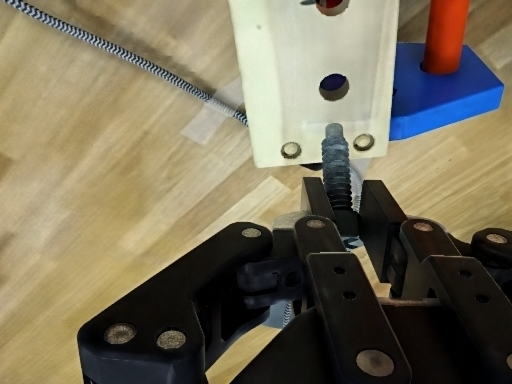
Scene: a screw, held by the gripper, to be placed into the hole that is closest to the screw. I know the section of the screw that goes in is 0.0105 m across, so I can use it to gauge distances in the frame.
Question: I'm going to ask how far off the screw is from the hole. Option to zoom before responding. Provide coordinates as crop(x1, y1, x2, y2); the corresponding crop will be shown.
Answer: crop(260, 50, 430, 220)
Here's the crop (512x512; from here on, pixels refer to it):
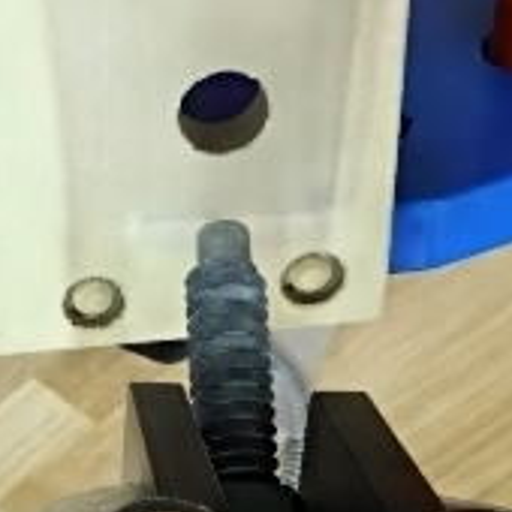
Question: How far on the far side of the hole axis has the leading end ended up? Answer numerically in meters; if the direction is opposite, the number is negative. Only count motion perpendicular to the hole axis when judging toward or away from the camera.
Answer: 0.0012
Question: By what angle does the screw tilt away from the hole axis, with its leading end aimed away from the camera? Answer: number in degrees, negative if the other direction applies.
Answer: -23
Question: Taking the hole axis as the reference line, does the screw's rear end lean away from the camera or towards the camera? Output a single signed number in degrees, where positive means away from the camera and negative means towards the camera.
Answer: 23
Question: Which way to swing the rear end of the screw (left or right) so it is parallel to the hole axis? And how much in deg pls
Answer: 9° right
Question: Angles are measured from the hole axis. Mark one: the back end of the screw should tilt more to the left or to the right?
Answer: right
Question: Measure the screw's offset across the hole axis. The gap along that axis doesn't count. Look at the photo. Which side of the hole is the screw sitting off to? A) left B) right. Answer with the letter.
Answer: A
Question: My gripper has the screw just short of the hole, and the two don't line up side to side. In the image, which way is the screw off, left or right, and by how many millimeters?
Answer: Left, 4.4 mm
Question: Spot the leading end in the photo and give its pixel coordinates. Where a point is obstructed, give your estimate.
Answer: [222, 232]
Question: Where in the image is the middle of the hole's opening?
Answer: [223, 114]
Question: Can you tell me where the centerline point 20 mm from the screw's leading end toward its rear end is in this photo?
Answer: [229, 359]
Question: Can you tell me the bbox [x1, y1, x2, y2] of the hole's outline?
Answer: [178, 72, 269, 153]
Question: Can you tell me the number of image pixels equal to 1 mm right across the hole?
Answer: 6.6
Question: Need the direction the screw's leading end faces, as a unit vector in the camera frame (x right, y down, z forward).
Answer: [0.03, -0.91, 0.42]
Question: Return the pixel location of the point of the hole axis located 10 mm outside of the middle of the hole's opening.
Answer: [232, 145]
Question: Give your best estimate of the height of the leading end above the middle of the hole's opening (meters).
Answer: 0.0301
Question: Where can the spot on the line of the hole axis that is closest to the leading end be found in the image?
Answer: [251, 217]
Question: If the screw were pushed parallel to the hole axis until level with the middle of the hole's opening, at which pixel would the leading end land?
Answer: [197, 128]
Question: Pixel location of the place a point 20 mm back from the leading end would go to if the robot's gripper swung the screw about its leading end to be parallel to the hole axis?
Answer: [242, 316]
